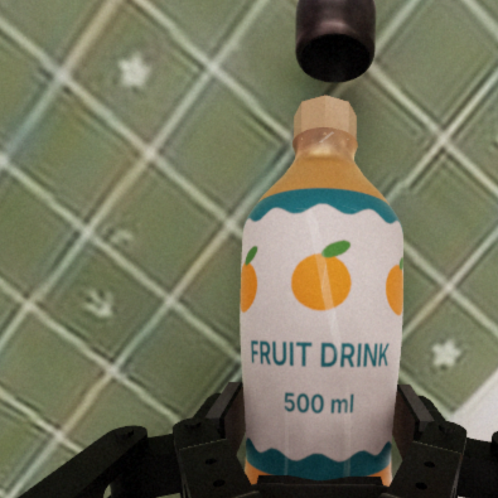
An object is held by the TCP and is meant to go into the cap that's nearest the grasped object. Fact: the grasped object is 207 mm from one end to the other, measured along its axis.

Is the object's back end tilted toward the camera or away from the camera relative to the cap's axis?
toward
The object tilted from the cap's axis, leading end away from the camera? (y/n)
yes
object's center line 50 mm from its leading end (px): [322, 243]
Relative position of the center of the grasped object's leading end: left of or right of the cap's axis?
left
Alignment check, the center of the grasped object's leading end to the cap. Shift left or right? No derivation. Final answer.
right
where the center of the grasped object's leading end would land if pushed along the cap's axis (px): [326, 68]
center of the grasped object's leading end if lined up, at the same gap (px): [334, 110]
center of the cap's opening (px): [335, 60]
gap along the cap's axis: 17 mm
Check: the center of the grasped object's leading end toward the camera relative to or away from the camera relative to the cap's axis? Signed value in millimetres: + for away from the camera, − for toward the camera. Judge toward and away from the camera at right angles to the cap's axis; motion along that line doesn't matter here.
5
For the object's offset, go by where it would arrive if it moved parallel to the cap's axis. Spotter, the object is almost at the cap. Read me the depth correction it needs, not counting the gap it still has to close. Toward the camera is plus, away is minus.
+5 mm
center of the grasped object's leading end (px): [325, 116]
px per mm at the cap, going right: 2.7
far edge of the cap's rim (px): [334, 82]
